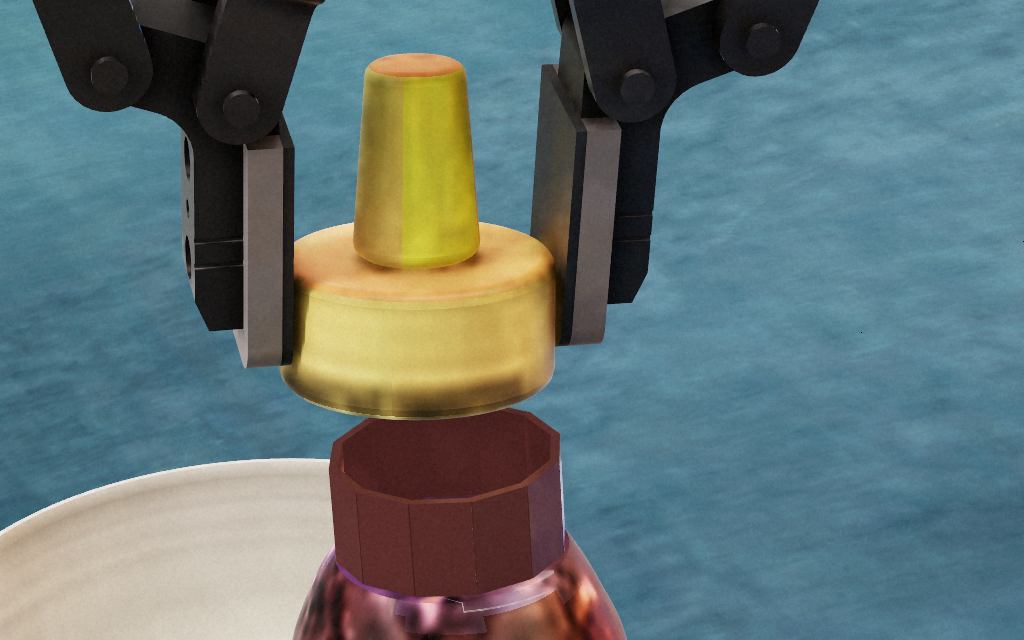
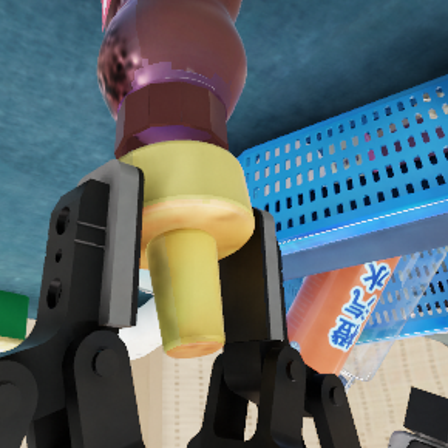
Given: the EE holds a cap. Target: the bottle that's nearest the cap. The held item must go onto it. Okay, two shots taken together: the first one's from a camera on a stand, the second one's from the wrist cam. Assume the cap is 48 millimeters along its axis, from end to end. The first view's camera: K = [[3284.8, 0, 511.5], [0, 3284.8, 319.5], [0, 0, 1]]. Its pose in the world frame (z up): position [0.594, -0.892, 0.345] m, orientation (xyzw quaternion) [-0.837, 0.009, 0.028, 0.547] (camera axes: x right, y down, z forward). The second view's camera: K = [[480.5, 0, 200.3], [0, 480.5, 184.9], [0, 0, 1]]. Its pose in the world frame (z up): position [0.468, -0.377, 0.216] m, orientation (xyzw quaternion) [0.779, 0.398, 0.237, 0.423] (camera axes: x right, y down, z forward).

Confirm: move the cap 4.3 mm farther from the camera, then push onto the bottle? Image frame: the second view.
No. Swing the cap's back end 6° left, pivoting on its leading end. Then make that move, and push it straight on.
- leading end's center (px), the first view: (417, 377)
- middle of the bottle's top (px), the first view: (445, 450)
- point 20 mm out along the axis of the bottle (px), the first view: (436, 328)
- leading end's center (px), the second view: (172, 181)
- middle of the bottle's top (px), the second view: (172, 158)
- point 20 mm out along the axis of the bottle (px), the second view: (172, 215)
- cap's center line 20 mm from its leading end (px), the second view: (180, 244)
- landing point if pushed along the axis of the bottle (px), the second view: (172, 150)
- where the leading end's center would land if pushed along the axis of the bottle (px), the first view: (422, 444)
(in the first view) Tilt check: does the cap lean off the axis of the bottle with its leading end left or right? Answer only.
left
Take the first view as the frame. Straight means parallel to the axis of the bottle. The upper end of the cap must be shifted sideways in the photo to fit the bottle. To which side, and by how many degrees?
Left, 4°
